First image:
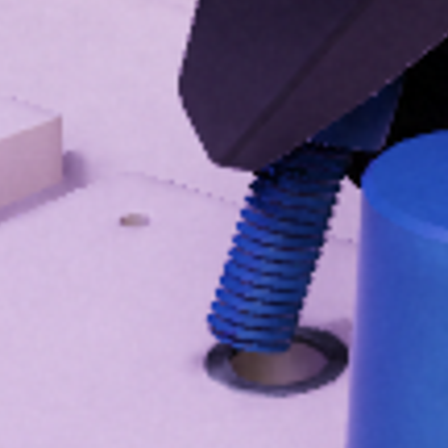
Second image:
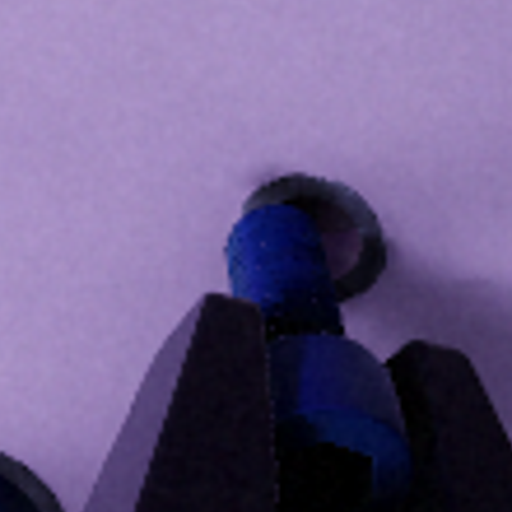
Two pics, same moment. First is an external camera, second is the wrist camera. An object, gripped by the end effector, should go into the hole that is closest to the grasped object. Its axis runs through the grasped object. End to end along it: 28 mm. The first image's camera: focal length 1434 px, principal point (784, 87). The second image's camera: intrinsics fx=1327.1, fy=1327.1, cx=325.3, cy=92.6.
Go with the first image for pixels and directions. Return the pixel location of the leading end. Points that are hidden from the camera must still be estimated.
(248, 335)
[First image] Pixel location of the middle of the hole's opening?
(278, 358)
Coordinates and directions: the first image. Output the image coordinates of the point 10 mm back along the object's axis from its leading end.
(280, 234)
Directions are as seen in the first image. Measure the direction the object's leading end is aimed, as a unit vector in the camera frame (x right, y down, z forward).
[-0.33, 0.94, 0.07]
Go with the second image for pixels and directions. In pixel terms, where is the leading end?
(272, 241)
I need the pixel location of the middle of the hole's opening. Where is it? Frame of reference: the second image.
(310, 242)
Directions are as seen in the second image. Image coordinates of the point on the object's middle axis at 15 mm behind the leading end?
(295, 355)
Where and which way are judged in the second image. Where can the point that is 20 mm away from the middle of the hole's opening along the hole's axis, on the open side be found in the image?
(265, 371)
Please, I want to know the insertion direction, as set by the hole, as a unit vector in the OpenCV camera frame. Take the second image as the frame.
[0.15, -0.36, 0.92]
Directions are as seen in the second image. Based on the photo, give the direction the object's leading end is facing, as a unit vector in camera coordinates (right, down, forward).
[-0.15, -0.46, 0.88]
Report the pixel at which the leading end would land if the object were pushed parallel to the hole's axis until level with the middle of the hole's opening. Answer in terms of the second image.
(279, 223)
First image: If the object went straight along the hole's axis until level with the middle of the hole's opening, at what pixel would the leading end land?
(246, 367)
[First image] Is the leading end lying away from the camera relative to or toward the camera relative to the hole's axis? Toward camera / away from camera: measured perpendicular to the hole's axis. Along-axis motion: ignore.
Toward
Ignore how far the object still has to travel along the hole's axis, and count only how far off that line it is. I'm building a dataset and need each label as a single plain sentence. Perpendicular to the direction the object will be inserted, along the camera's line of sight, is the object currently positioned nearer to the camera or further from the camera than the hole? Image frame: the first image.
It is positioned nearer to the camera.
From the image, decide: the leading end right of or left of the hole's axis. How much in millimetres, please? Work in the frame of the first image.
2.8 mm left
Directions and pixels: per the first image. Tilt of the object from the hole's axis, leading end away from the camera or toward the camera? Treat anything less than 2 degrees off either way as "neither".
Toward
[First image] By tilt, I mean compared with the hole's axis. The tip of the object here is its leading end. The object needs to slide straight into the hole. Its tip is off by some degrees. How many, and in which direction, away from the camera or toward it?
11.1 degrees, toward the camera.
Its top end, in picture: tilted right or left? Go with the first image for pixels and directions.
right
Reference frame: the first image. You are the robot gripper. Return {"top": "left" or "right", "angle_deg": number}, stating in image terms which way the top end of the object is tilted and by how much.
{"top": "right", "angle_deg": 14.4}
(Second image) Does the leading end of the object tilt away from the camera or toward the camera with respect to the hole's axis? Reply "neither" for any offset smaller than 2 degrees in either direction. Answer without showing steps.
neither
